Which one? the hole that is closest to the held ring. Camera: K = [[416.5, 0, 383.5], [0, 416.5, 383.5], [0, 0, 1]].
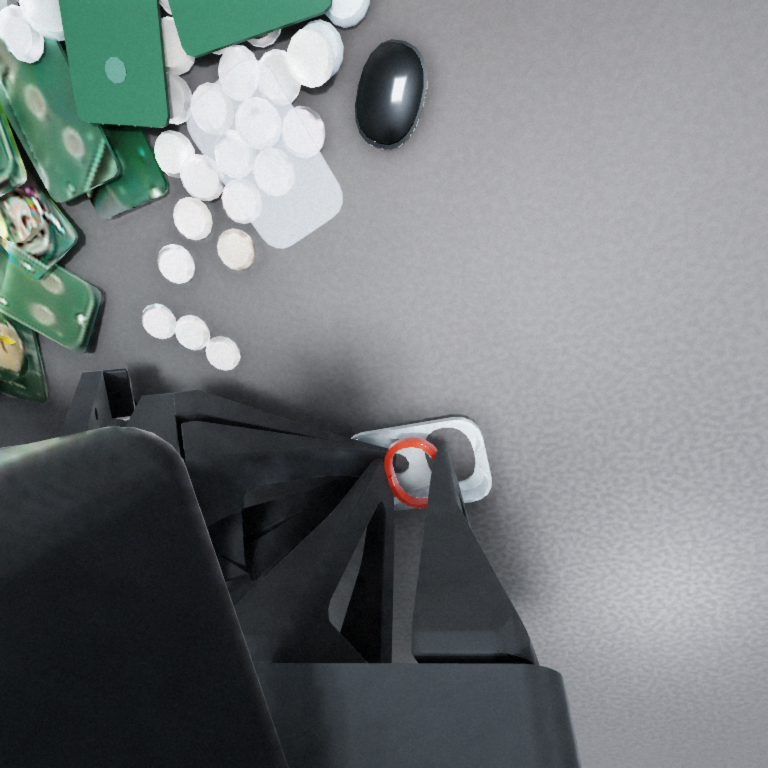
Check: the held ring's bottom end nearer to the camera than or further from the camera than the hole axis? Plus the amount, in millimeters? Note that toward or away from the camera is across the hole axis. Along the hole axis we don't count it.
2.2 mm nearer

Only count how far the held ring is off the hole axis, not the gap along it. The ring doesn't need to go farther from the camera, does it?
Yes, it does.

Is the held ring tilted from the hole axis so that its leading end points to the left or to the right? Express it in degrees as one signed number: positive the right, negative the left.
3

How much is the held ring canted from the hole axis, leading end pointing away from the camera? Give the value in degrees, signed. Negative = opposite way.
1
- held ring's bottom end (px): [416, 470]
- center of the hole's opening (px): [417, 468]
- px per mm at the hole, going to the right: 2.6
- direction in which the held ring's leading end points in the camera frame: [0.21, -0.36, 0.91]
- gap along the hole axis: 4.7 mm
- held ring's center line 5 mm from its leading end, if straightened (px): [415, 478]
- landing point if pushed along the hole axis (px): [417, 463]
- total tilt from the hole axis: 3°
